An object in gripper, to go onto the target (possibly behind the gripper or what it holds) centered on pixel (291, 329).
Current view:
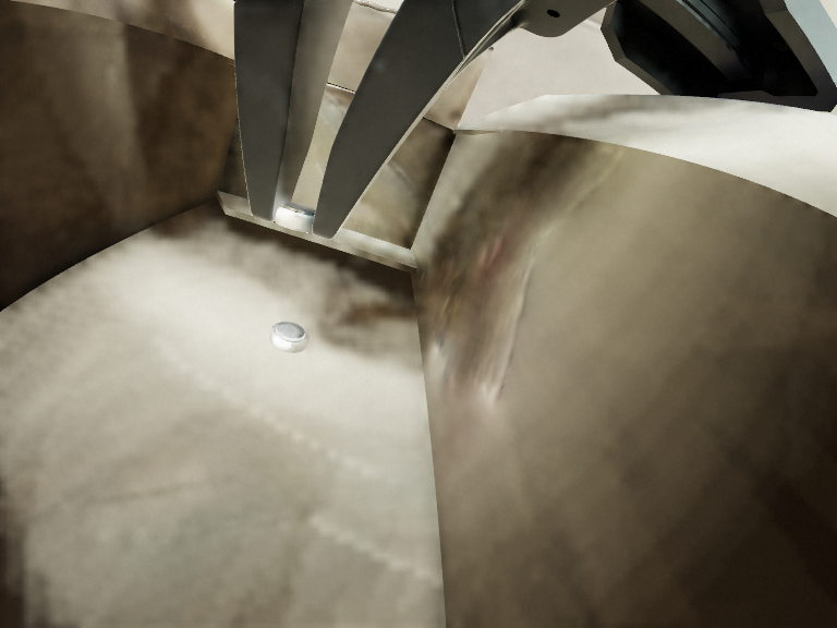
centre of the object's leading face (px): (296, 225)
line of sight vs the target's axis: 58 degrees
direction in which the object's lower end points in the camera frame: [-0.34, 0.88, 0.33]
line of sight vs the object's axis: 78 degrees
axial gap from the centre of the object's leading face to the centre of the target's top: 24.6 mm
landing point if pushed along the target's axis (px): (271, 337)
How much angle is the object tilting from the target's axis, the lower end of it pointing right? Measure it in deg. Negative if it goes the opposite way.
0
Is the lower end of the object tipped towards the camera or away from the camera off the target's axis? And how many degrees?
towards, 5 degrees
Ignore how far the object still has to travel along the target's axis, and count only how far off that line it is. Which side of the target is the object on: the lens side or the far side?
the lens side
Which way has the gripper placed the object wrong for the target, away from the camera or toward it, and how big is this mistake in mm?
Toward the camera, 5.0 mm.
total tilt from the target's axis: 5 degrees
